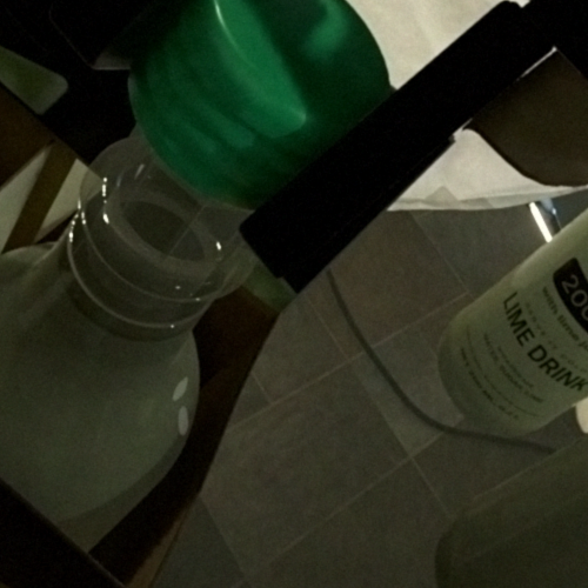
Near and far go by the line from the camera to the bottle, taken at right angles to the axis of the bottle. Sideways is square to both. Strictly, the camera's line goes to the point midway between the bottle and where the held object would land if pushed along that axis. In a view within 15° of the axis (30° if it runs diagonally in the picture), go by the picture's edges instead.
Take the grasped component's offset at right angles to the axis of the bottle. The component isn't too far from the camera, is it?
No, it isn't.
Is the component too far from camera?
No
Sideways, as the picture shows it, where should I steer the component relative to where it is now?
Further right
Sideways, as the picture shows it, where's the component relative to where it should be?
Too far left
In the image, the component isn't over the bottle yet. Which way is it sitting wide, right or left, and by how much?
Left, 1.5 mm
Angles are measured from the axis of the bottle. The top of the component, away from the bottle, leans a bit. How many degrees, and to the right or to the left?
7° to the right
